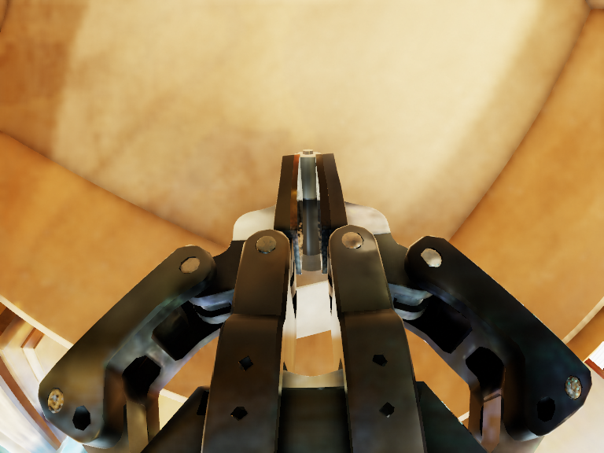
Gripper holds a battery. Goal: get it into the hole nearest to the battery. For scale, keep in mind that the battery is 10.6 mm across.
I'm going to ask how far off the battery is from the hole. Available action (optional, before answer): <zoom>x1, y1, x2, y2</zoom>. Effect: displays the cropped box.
<zoom>270, 180, 410, 320</zoom>
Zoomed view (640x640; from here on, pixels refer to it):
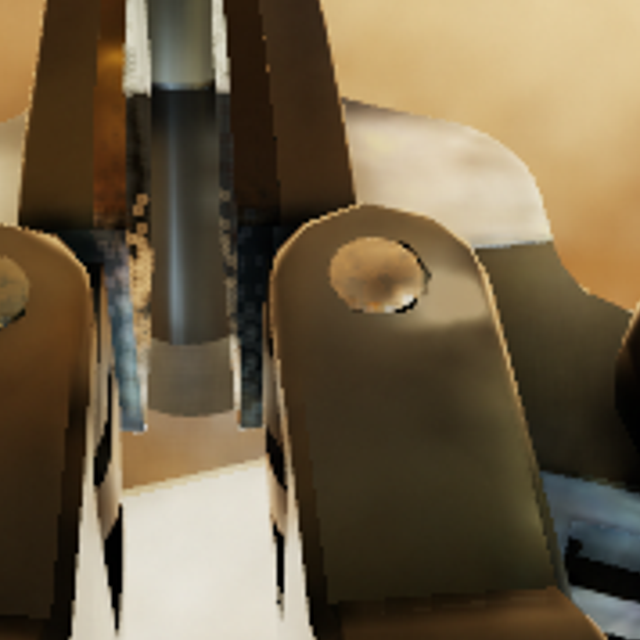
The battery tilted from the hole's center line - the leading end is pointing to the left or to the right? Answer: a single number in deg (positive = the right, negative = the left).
-1
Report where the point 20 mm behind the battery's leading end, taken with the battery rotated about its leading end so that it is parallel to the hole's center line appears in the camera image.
[182, 131]
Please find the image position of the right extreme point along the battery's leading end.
[245, 319]
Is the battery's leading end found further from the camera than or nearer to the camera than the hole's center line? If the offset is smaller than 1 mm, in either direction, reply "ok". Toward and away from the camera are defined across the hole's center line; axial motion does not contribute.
nearer
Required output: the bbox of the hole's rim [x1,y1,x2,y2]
[120, 327, 273, 417]
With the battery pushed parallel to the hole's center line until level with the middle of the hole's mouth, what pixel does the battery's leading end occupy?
[192, 386]
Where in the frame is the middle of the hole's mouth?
[196, 370]
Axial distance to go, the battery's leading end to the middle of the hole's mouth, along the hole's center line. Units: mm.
7.7 mm
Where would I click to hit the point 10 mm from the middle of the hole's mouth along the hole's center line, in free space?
[193, 285]
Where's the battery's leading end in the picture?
[190, 321]
